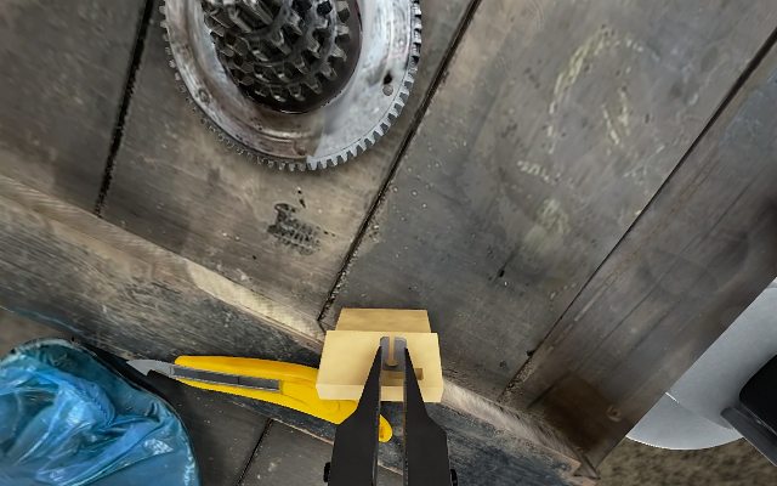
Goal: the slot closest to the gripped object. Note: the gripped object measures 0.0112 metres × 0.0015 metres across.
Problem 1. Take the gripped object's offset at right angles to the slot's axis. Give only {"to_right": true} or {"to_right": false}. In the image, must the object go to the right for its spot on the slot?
{"to_right": true}
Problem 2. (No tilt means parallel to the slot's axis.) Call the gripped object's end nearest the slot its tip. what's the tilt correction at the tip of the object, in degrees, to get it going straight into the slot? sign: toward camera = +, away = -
-11°
